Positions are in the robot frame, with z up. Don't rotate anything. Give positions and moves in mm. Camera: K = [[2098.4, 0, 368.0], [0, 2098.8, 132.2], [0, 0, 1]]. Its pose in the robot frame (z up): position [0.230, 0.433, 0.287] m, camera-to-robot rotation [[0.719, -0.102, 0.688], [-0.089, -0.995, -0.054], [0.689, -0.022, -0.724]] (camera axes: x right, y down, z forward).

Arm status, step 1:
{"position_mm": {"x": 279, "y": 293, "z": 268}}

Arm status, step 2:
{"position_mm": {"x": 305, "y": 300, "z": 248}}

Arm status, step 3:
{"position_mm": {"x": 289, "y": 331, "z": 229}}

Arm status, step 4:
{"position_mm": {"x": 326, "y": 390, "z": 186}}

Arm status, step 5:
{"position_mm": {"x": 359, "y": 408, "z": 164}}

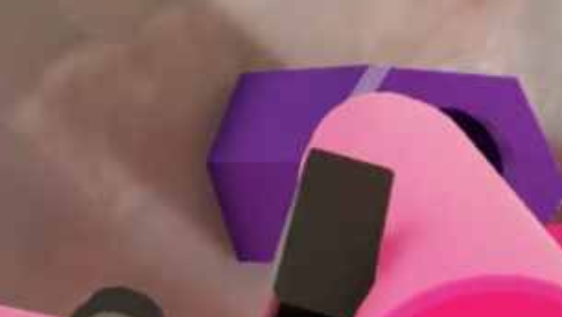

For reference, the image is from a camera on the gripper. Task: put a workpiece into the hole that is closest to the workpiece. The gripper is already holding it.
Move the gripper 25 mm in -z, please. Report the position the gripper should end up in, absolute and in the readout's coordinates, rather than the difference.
{"x": 359, "y": 408, "z": 139}
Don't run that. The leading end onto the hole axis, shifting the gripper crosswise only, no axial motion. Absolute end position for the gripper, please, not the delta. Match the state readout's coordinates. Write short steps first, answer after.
Now at {"x": 359, "y": 408, "z": 164}
Move by {"x": 10, "y": -5, "z": 8}
x: 359 + 10 = 369
y: 408 - 5 = 403
z: 164 + 8 = 172
Answer: {"x": 369, "y": 403, "z": 172}
